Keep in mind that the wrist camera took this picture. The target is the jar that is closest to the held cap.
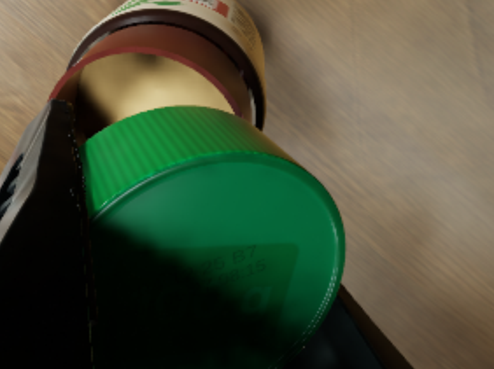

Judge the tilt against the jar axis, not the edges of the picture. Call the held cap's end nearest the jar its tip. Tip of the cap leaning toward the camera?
No
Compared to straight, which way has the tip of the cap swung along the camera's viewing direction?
Away from the camera
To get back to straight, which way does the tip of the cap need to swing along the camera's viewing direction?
Toward the camera
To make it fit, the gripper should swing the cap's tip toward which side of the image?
Right
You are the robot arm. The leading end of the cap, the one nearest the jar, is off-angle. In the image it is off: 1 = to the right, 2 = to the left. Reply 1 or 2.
2
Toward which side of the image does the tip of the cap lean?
Left
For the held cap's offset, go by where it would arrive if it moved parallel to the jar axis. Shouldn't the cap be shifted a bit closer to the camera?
Yes
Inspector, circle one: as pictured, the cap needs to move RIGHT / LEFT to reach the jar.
Left
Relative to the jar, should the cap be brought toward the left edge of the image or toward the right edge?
It should be brought toward the left edge.
